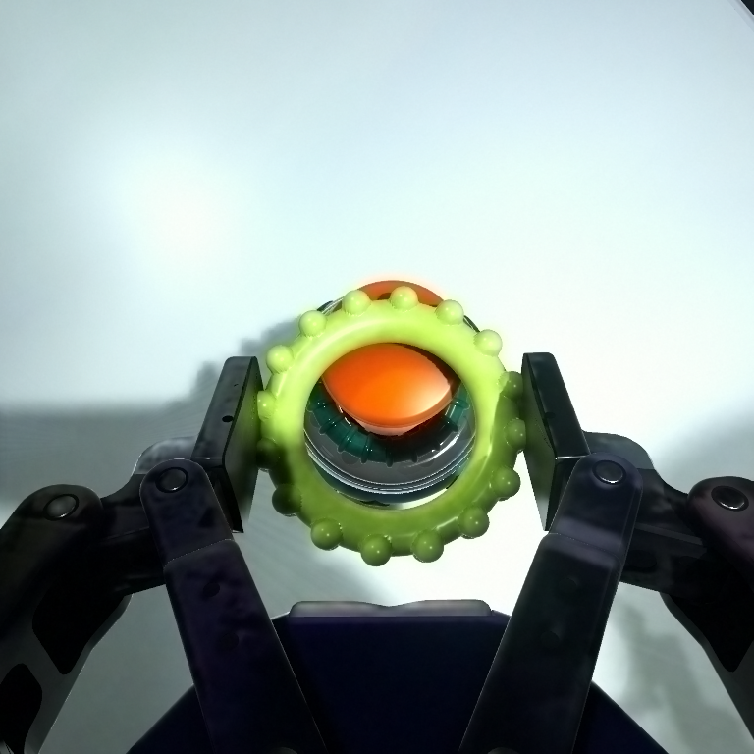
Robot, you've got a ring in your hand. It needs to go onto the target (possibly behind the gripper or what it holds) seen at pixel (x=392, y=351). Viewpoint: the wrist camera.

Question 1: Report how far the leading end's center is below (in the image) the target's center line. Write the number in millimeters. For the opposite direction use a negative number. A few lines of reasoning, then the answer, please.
Leading end at (389, 428), target at (392, 351)
Gap along the axis ≈ 4.9 mm
Pushed straight on, it lands at (389, 429)
Its miss has a component of 77.9 px down in the image
Scale that way ≈ 3.79 px/mm
Offset = 77.9 / 3.79 = 20.6 mm
Answer: 20.6
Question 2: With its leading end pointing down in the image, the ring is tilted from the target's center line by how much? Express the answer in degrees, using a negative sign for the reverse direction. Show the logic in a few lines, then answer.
Leading end at (389, 428)
10 mm back along its center line: (390, 421)
If it were straight, that would be at (390, 426)
The difference has a component of 5.2 px up in the image
At about 4.2 px/mm, that's 5.2 / 4.2 = 1.2 mm
Its upper end leans asin(1.2 / 10) = 7° that way, so its leading end points down in the image
Answer: 7
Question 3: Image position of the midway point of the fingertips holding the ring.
(388, 369)
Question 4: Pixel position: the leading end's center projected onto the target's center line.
(392, 348)
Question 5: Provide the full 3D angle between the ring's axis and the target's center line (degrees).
7°
